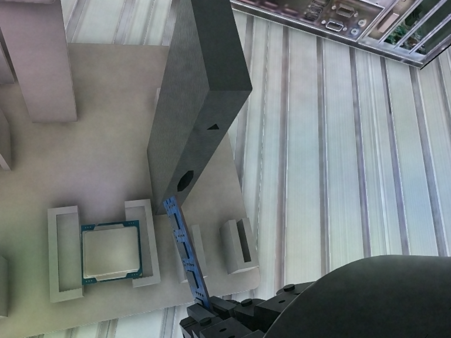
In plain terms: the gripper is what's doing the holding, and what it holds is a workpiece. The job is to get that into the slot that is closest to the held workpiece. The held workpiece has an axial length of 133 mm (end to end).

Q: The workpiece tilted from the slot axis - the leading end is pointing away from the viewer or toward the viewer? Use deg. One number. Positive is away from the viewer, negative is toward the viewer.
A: -14
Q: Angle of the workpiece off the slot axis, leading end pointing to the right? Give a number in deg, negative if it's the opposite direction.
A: -8
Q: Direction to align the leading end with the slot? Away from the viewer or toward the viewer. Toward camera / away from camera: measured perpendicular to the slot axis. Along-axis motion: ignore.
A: Away
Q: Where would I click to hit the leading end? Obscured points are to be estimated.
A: (169, 198)
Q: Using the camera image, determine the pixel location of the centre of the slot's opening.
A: (184, 181)
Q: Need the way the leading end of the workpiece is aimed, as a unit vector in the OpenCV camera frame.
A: [-0.31, -0.95, 0.08]
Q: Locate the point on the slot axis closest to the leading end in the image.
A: (188, 202)
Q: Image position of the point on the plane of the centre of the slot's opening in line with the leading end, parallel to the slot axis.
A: (166, 175)
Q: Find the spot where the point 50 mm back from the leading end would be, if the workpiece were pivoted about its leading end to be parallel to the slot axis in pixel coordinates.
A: (184, 299)
